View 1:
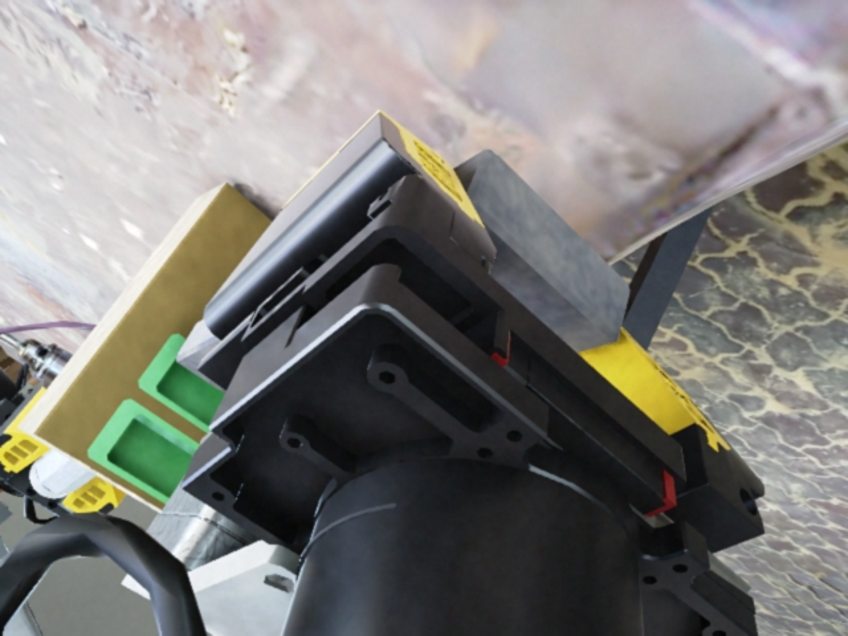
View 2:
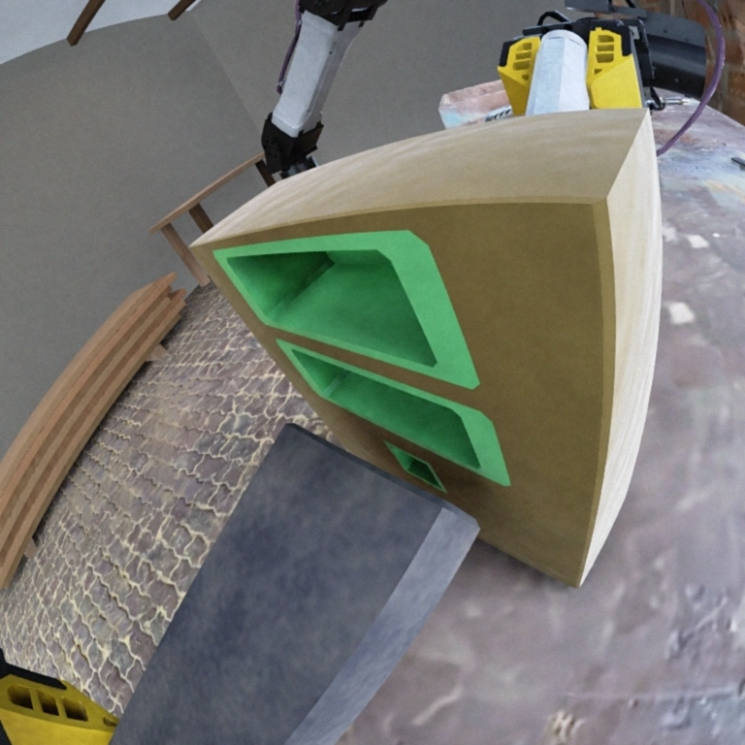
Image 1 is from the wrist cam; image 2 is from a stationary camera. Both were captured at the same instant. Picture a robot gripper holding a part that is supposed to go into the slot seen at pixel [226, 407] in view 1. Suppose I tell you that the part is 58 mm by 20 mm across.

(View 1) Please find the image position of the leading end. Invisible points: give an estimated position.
(242, 380)

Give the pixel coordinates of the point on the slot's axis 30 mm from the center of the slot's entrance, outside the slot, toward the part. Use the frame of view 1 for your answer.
(254, 409)

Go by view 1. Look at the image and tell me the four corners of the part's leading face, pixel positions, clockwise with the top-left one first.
(197, 321), (306, 397), (286, 436), (172, 360)

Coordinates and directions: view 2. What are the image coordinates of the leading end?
(373, 467)

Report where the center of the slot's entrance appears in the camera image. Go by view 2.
(371, 401)

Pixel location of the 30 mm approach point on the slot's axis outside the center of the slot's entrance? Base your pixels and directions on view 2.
(289, 494)

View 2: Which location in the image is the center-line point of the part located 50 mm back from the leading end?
(276, 627)

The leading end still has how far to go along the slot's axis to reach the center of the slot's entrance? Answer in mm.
11 mm

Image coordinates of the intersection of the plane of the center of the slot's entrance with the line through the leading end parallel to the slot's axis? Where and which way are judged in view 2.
(401, 433)

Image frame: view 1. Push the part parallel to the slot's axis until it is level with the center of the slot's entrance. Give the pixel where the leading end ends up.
(232, 380)

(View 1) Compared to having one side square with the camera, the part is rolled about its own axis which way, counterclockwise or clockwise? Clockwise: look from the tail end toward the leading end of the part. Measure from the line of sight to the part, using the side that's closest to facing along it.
Counterclockwise

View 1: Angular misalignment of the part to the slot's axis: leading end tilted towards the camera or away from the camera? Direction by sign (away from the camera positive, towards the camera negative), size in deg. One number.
-3

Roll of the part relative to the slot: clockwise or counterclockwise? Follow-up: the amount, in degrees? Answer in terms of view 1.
Counterclockwise, 1°

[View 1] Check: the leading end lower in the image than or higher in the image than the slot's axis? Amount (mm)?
Higher, 12 mm

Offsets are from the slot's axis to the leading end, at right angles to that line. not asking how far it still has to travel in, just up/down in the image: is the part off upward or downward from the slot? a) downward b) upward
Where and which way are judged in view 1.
b

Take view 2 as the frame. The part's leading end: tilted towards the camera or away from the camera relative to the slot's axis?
Towards

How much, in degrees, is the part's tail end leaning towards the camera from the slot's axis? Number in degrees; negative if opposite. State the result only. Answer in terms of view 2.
-6

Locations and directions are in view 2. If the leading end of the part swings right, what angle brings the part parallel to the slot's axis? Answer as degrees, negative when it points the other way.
10

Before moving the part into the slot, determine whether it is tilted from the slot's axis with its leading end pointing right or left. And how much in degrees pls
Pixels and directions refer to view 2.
Left, 10°
